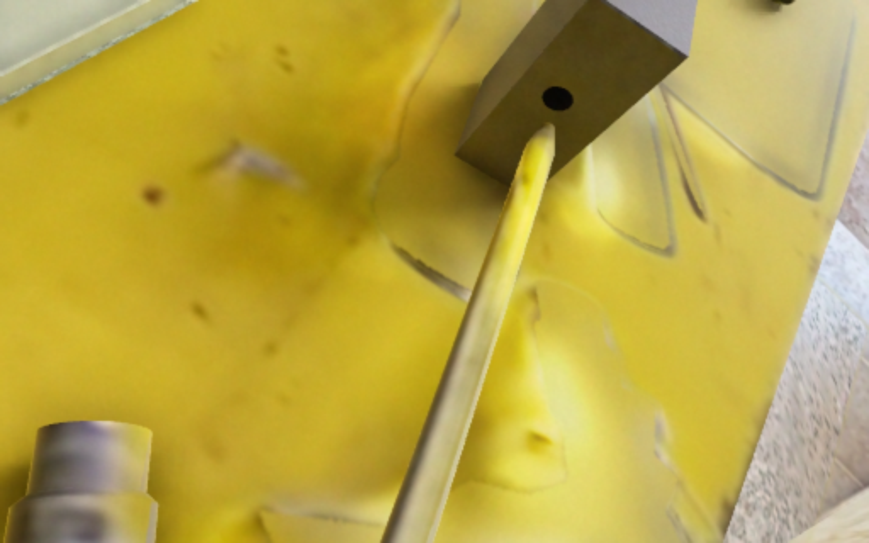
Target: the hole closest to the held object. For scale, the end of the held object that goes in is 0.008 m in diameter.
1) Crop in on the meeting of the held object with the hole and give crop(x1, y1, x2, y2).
crop(460, 60, 650, 250)
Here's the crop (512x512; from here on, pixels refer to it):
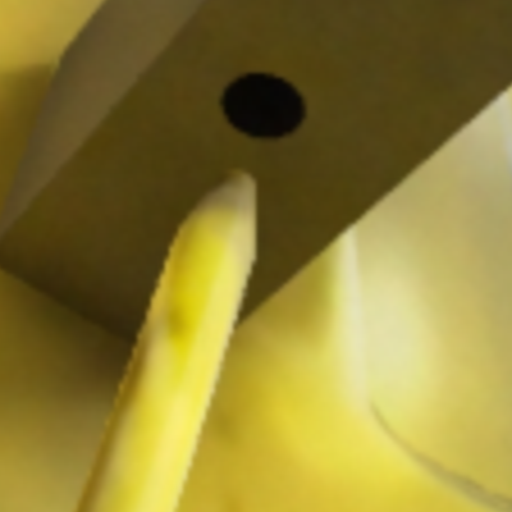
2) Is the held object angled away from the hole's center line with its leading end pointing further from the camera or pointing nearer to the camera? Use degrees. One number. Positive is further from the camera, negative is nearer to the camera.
10
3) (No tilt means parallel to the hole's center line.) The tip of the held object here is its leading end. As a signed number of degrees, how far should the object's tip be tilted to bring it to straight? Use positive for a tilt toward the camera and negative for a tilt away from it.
+10°
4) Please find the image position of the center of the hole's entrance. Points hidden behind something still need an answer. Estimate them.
[263, 106]
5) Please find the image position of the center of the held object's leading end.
[235, 185]
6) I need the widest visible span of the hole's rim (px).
85 px
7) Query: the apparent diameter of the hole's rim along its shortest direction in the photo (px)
65 px
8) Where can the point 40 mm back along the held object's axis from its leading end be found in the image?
[151, 432]
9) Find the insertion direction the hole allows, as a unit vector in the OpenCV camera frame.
[0.29, -0.80, 0.53]
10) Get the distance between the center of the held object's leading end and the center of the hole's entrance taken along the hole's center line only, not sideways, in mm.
13.0 mm
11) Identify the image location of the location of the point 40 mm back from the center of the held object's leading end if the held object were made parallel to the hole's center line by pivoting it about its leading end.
[147, 486]
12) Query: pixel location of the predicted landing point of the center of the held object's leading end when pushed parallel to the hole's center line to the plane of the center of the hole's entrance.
[260, 101]
